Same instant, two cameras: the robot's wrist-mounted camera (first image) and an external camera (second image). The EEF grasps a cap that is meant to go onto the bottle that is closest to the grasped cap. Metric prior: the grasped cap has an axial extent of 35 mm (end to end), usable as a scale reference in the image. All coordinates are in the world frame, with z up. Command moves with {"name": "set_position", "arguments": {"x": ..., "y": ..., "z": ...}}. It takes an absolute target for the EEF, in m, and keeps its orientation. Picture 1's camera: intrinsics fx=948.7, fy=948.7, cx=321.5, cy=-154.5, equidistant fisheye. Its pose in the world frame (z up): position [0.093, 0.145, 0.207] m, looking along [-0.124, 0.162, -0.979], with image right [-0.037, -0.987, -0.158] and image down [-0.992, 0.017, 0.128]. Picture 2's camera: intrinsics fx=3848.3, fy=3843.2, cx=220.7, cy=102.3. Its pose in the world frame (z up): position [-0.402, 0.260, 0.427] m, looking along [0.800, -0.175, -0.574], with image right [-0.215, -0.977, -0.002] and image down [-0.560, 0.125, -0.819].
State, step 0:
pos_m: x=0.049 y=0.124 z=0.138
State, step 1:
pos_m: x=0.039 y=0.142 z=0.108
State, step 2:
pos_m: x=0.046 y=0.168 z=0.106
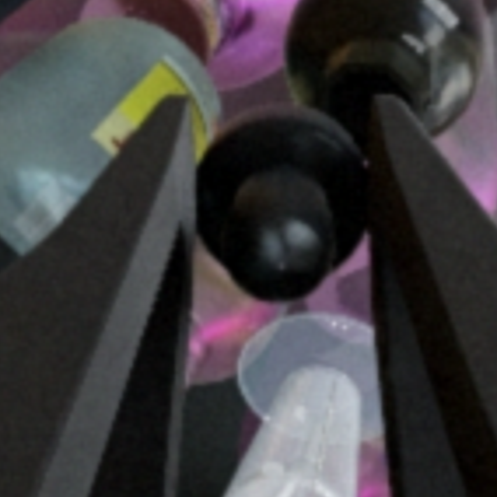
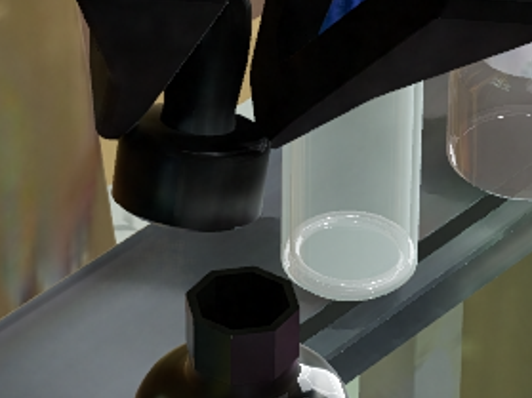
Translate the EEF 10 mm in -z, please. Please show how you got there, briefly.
Now at x=0.046 y=0.168 z=0.106
Move by x=0.000 y=0.000 z=-0.010
x: 0.046 + 0.000 = 0.046
y: 0.168 + 0.000 = 0.168
z: 0.106 - 0.010 = 0.096
=> {"name": "set_position", "arguments": {"x": 0.046, "y": 0.168, "z": 0.096}}
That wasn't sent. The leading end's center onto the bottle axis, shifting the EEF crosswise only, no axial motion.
{"name": "set_position", "arguments": {"x": 0.048, "y": 0.159, "z": 0.106}}
